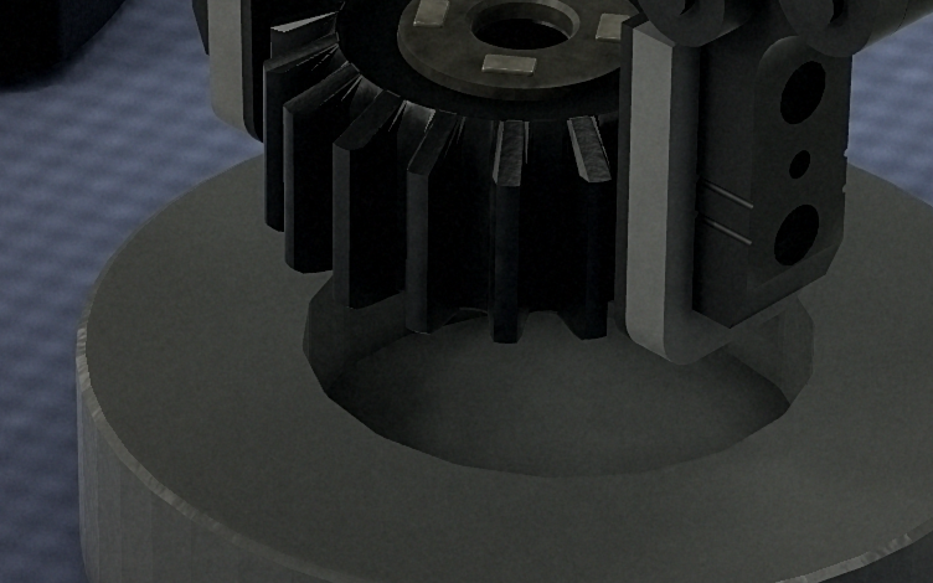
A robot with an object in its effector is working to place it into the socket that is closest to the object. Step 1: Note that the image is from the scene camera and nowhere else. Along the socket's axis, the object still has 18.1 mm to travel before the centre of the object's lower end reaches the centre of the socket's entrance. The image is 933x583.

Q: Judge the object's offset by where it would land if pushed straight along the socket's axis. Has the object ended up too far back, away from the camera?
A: No
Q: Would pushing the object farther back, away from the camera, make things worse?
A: No
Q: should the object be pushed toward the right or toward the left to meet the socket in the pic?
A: toward the right
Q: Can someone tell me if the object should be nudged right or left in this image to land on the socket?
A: It should be nudged right.
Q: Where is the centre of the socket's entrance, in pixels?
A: (560, 335)
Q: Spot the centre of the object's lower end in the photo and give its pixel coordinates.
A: (518, 214)
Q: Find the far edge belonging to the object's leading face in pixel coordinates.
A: (522, 88)
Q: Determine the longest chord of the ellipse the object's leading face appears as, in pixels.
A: 503 px
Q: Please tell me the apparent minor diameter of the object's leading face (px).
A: 259 px
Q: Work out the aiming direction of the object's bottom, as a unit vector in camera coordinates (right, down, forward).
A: [-0.03, 0.87, 0.50]
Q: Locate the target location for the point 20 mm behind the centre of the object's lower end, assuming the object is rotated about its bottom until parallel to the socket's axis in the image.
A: (522, 43)
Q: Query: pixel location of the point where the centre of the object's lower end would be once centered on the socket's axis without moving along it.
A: (564, 187)
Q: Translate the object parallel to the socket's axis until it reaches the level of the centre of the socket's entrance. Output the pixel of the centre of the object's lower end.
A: (514, 362)
